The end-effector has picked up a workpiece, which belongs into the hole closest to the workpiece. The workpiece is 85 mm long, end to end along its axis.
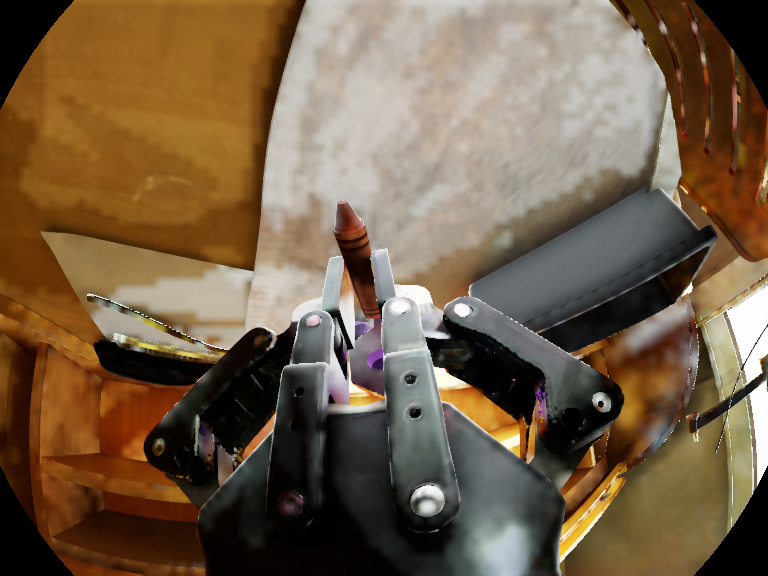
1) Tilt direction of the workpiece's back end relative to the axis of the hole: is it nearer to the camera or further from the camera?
further

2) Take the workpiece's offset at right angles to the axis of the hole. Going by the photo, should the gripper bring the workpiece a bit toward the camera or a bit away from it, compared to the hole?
A bit toward the camera, 26 mm.

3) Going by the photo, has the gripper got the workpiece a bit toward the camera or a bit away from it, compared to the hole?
A bit away from the camera, 26 mm.

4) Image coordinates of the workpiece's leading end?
(374, 313)

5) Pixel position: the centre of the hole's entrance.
(382, 359)

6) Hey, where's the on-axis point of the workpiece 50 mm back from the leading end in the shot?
(359, 261)

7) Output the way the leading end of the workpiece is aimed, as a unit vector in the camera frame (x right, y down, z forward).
[0.11, 0.53, 0.84]

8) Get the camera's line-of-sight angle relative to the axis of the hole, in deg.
14.4 degrees

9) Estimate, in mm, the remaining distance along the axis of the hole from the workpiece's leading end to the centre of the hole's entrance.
Unclear from nearly end-on: about 2 to 20 mm. A side view would help.

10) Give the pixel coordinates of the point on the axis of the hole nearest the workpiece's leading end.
(381, 357)

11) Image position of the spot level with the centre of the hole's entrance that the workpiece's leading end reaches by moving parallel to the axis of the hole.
(375, 317)
